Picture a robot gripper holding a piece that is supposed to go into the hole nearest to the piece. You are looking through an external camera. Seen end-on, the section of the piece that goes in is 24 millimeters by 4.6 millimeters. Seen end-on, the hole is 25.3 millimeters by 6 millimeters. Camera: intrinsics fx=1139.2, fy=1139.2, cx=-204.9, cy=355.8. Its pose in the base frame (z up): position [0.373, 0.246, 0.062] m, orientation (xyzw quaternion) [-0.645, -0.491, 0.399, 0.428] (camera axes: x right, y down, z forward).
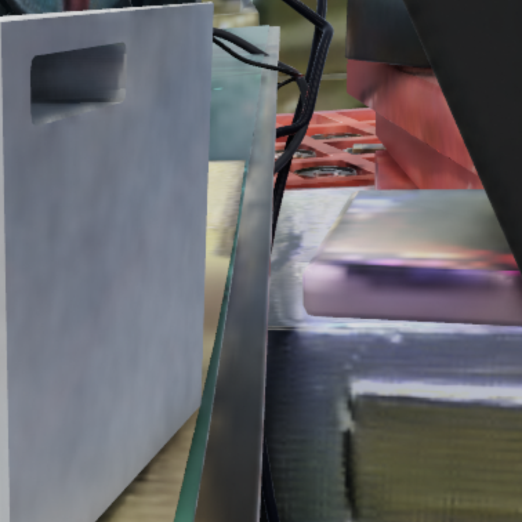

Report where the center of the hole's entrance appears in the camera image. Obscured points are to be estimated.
(82, 81)

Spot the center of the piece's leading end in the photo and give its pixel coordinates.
(327, 248)

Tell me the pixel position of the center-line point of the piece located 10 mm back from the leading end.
(452, 250)

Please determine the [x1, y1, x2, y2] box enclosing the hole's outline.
[30, 41, 126, 127]

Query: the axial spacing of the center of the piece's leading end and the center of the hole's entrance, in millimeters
21 mm

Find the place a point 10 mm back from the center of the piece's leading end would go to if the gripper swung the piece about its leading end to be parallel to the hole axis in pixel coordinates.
(452, 254)

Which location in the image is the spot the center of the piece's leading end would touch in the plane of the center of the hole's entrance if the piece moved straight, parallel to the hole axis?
(100, 238)

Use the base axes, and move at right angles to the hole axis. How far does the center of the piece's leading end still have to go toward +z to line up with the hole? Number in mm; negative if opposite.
16

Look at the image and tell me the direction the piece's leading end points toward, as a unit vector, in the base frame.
[-0.71, -0.70, -0.03]

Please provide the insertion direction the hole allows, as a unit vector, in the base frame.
[-0.71, -0.71, 0.00]

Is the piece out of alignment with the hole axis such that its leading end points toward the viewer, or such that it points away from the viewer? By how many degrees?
Away, 0.4 degrees

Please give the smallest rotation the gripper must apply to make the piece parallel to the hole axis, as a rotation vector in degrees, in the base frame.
[-1, 1, 0]

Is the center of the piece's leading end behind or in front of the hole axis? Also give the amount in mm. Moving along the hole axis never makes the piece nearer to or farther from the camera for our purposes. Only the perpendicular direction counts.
Behind, 7 mm

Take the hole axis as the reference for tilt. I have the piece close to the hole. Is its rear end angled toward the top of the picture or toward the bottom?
Top

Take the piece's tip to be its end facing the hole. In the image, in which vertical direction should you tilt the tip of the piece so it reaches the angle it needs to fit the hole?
Up

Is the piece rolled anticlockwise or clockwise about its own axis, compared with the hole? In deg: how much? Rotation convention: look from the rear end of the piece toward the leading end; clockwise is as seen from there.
Anticlockwise, 7.6 degrees
